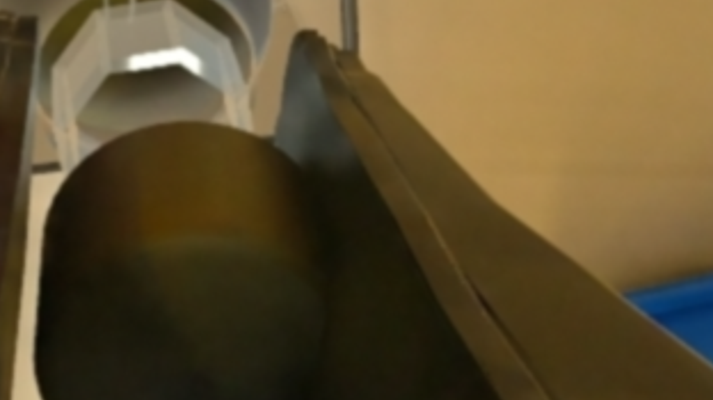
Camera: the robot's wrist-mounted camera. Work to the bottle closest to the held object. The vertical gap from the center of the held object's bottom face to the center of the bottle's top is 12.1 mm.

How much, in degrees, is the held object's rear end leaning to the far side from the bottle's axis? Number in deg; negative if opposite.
3.7
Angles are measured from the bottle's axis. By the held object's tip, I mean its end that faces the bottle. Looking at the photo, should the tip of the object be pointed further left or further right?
It should be pointed further left.
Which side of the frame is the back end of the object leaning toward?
Left
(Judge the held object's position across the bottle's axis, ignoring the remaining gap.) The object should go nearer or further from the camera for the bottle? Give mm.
Nearer, 5.2 mm.
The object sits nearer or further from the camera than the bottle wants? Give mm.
Further, 5.2 mm.
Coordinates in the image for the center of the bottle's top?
(156, 145)
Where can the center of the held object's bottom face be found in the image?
(185, 245)
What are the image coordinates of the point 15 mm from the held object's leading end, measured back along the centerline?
(194, 341)
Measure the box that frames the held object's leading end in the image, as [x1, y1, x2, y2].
[43, 118, 327, 357]
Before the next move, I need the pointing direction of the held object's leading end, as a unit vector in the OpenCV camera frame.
[-0.06, -0.53, 0.84]
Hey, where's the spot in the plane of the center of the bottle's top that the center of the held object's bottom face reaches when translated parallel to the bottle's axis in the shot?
(174, 188)
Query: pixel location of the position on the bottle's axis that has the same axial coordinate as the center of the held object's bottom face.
(166, 199)
